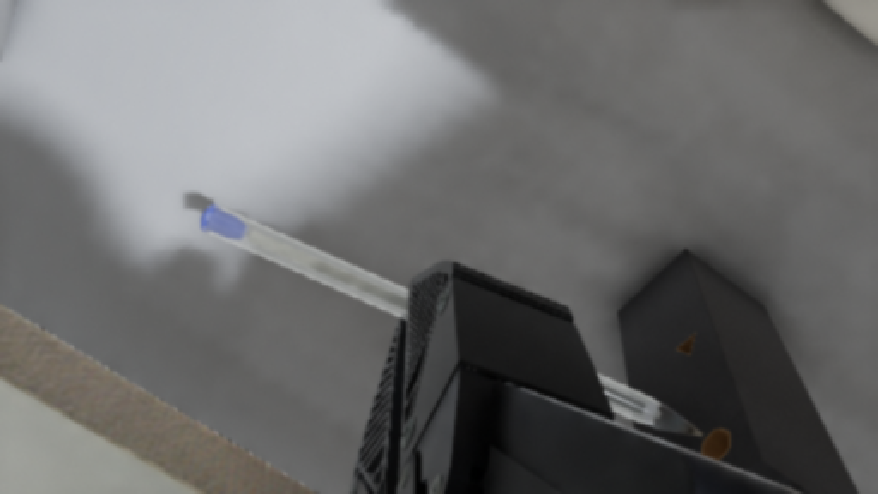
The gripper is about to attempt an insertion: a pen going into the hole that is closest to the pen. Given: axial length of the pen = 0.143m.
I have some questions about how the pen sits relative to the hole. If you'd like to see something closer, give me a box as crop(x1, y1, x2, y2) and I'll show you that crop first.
crop(600, 314, 780, 494)
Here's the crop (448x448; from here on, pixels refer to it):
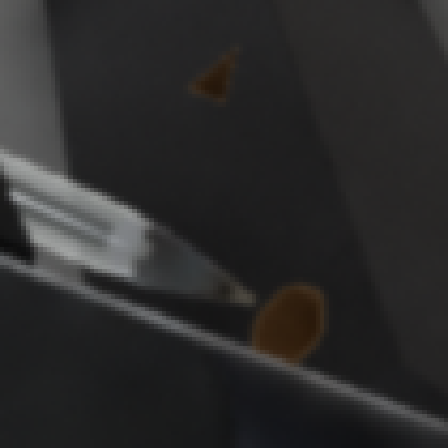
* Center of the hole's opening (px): (288,326)
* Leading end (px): (252,300)
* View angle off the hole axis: 53.7°
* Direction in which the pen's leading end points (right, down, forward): [0.91, 0.41, 0.03]
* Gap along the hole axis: 2.2 mm

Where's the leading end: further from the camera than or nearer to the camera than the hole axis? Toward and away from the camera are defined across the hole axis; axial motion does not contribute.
Further

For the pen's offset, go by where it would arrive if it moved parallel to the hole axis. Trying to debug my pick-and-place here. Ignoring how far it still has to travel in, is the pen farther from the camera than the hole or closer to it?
Farther

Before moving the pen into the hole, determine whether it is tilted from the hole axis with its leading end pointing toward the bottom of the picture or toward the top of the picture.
Up

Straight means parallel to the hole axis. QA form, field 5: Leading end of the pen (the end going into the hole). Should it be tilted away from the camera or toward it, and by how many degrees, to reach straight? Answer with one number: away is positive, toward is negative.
6.9°

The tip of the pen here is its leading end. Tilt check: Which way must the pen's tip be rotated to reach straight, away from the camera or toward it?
The tip must be rotated 6.9° away from the camera.
